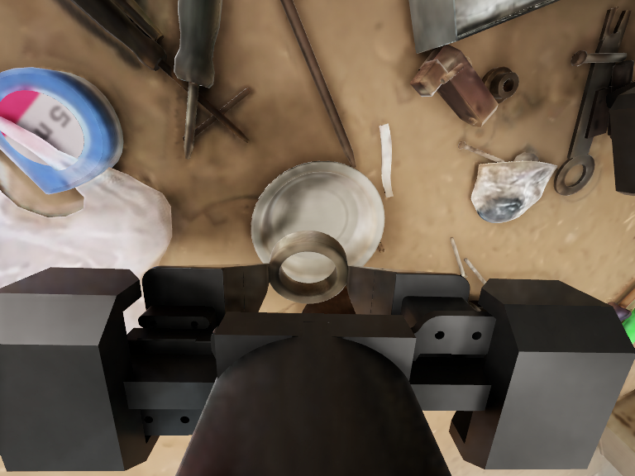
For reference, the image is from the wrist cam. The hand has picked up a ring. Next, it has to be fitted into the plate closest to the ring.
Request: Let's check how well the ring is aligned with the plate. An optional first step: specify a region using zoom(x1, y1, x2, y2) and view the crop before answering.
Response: zoom(110, 80, 410, 380)
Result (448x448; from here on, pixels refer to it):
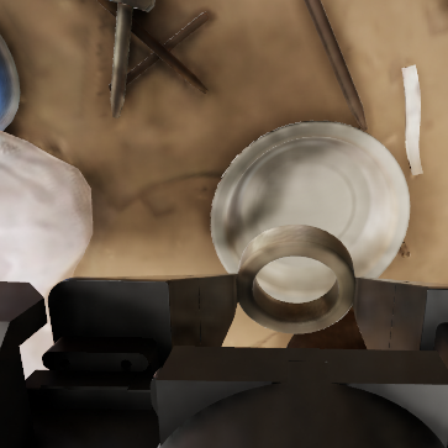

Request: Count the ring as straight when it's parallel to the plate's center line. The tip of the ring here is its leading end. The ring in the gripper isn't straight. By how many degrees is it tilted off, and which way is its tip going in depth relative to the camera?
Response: 4°, tip toward the camera

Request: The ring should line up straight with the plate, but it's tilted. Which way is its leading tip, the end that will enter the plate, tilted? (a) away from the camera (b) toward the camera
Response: b

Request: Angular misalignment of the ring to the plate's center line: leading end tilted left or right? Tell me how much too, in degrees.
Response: right, 11 degrees

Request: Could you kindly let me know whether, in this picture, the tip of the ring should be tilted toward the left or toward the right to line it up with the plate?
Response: The tip should be tilted toward the left.
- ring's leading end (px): [296, 271]
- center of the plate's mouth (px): [314, 224]
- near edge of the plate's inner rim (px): [282, 135]
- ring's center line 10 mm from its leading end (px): [296, 286]
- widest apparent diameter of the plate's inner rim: 189 px
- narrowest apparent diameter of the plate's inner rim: 169 px
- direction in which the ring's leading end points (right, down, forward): [-0.02, -0.55, 0.83]
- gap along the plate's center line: 3.8 cm
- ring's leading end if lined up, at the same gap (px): [331, 260]
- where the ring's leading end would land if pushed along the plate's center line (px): [285, 233]
